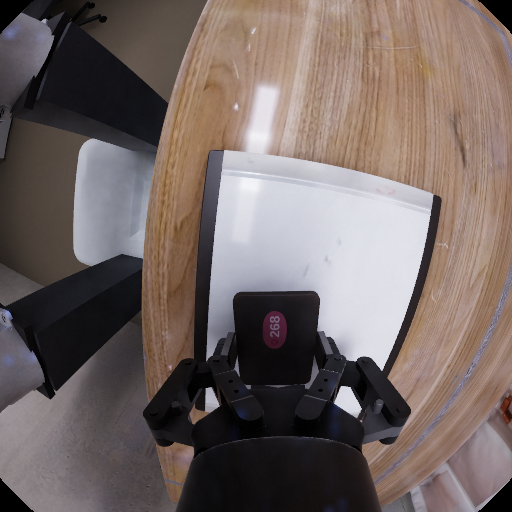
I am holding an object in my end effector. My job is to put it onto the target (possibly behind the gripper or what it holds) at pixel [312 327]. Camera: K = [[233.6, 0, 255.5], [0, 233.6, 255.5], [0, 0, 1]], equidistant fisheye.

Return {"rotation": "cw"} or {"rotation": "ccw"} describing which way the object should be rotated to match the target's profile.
{"rotation": "cw"}

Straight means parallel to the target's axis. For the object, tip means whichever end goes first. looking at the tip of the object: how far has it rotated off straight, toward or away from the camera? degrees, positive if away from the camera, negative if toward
-4°

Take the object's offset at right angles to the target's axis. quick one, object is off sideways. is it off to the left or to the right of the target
to the left

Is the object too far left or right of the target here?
left

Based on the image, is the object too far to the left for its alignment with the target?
Yes
